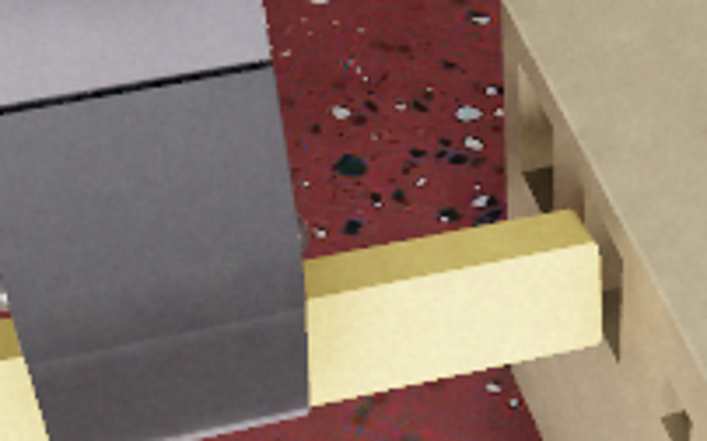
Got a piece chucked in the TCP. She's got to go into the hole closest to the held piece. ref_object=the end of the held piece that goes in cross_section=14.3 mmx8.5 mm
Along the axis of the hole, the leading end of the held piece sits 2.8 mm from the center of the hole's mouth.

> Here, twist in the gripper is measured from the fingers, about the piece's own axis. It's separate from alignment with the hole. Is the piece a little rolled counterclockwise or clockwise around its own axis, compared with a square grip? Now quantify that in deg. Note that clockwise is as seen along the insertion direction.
6.0° counterclockwise
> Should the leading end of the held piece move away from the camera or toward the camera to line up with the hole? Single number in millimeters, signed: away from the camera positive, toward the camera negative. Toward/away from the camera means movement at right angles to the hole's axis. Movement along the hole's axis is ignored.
+5
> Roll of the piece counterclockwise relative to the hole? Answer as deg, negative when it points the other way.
+13.8
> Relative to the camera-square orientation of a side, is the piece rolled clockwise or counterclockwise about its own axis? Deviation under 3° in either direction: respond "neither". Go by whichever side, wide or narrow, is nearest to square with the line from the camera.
Clockwise
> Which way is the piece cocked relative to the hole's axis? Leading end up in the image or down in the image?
Down
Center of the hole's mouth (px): (602, 278)
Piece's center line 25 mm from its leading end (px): (387, 317)
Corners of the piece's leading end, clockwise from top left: (575, 207), (598, 241), (602, 343), (579, 308)
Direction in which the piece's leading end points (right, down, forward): [0.93, -0.22, 0.30]
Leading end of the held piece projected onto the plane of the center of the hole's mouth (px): (610, 270)
